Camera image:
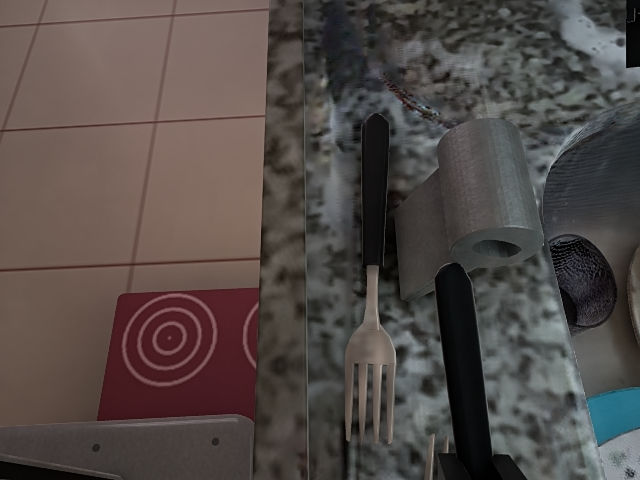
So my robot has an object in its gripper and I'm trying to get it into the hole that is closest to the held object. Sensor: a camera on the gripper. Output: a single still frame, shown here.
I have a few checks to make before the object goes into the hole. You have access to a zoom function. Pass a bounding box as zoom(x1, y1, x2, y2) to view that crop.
zoom(310, 210, 550, 450)
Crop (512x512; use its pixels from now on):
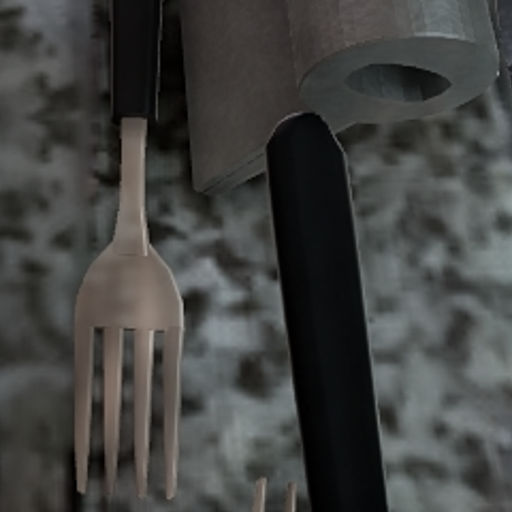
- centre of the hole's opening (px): (397, 83)
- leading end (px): (300, 121)
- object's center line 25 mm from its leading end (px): (317, 249)
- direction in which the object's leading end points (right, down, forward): [0.00, -0.88, 0.47]
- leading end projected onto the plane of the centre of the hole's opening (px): (296, 88)
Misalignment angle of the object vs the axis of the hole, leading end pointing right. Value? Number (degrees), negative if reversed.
0
